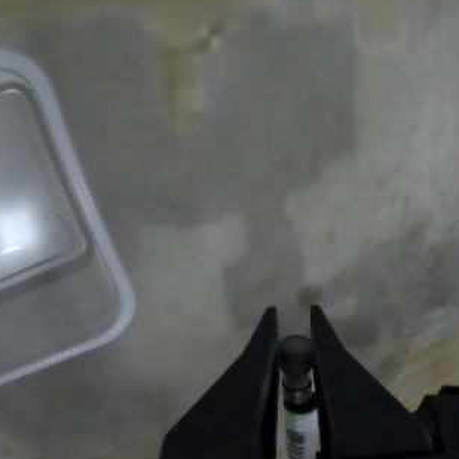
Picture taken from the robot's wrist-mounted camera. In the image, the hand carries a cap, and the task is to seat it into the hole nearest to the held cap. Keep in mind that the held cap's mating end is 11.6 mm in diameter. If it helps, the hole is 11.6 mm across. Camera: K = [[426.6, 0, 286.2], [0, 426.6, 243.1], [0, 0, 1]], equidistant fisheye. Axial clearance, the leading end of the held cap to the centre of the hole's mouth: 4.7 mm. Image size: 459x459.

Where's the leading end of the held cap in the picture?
(297, 394)
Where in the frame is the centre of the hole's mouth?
(300, 400)
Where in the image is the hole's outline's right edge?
(316, 400)
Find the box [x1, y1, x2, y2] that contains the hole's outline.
[285, 389, 315, 412]
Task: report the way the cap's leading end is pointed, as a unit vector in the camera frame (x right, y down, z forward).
[0.03, 0.93, 0.36]
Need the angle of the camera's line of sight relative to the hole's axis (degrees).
39°
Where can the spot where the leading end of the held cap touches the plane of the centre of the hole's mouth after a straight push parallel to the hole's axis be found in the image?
(297, 401)
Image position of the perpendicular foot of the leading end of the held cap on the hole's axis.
(301, 393)
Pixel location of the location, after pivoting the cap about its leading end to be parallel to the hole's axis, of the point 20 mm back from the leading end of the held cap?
(296, 358)
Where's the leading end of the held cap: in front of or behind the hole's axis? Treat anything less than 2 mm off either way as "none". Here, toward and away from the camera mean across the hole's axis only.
none
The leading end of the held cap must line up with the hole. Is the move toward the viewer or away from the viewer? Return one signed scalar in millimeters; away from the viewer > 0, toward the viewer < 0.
0
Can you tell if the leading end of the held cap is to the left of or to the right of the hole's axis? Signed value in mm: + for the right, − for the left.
-2
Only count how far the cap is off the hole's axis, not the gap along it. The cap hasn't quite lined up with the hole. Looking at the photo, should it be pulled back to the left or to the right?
It should be pulled back to the right.
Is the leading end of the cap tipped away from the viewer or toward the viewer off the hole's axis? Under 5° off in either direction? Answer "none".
Toward
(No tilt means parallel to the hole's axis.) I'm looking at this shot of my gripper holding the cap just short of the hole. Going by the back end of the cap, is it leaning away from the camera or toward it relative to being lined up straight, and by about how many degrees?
Away from the camera, 9°
